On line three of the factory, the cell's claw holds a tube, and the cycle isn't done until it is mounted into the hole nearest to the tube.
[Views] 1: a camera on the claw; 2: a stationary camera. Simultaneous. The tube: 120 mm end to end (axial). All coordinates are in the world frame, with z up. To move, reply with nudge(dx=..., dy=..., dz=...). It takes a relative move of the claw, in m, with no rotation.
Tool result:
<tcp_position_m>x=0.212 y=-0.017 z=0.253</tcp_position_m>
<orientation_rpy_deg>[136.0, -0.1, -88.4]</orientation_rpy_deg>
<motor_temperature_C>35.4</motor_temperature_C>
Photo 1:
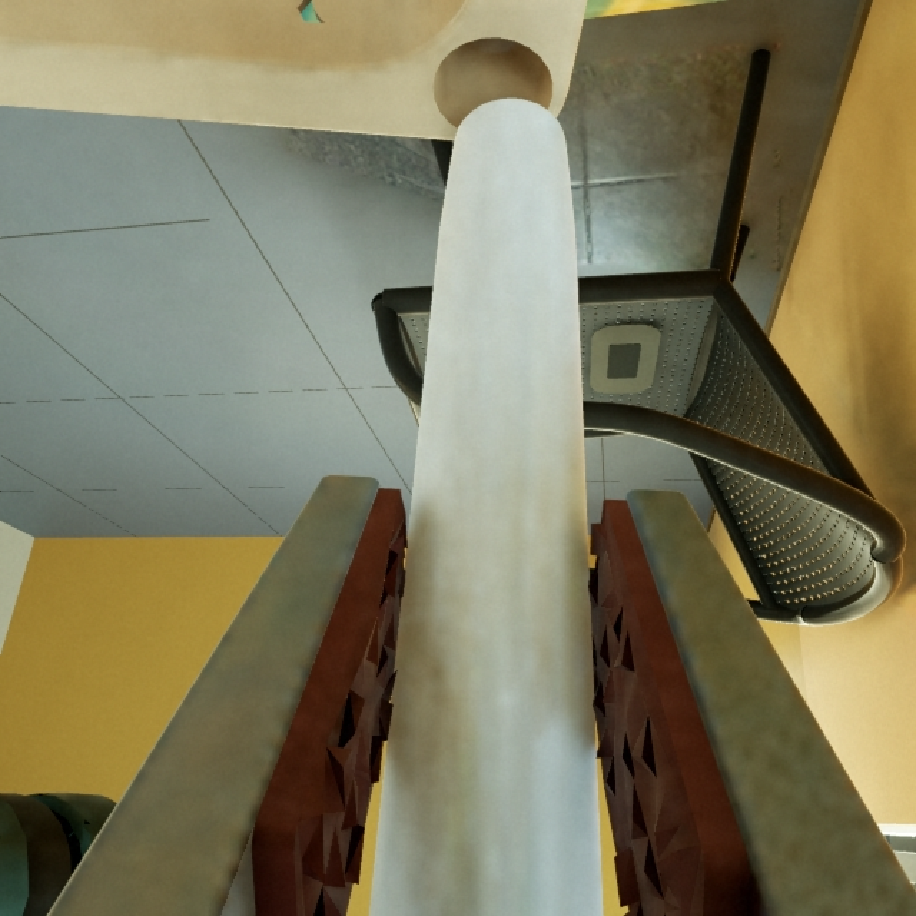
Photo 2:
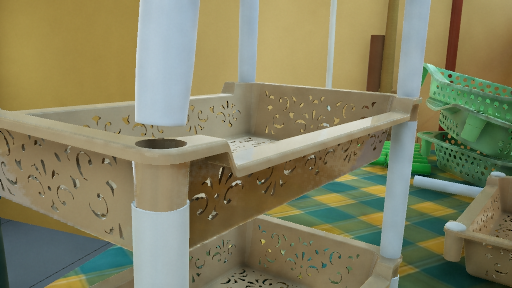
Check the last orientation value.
[136.0, -0.1, -88.4]

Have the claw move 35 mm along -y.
nudge(dx=0.000, dy=-0.035, dz=0.000)
